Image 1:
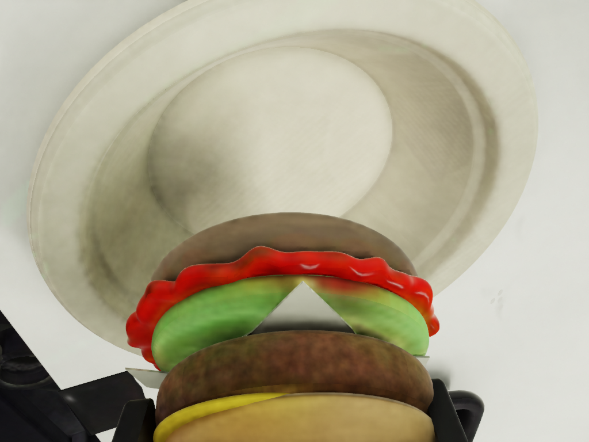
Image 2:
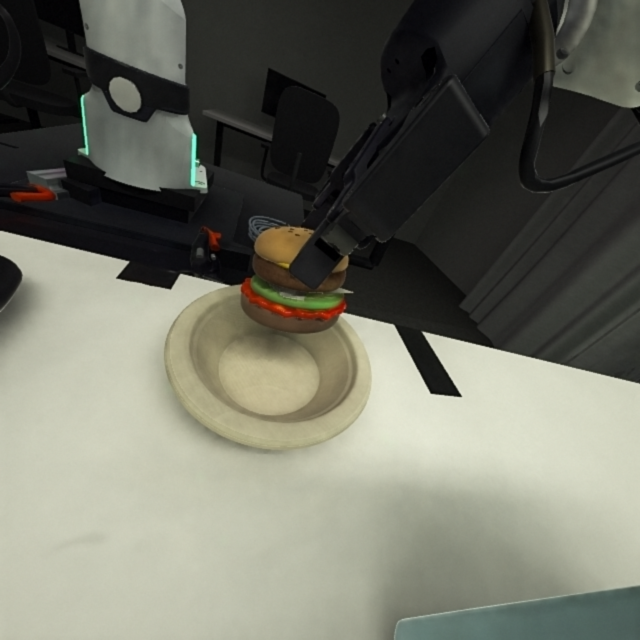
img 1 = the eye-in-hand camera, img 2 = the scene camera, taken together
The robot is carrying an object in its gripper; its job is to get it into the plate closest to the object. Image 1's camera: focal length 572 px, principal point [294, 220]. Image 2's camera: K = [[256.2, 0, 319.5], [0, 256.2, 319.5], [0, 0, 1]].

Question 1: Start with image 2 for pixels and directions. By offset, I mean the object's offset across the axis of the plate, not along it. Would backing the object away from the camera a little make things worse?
Yes
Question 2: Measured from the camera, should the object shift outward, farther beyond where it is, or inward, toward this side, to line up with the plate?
Inward
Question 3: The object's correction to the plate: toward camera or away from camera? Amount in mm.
Toward camera, 13.6 mm.
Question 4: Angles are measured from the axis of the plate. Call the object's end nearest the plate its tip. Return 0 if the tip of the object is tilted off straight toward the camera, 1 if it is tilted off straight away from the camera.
0
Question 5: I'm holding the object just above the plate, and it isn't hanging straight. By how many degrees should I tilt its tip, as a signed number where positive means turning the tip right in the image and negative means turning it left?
-9°
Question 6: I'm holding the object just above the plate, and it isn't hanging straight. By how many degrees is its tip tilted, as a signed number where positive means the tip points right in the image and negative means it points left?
9°
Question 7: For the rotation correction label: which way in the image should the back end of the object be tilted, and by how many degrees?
Right, 9°
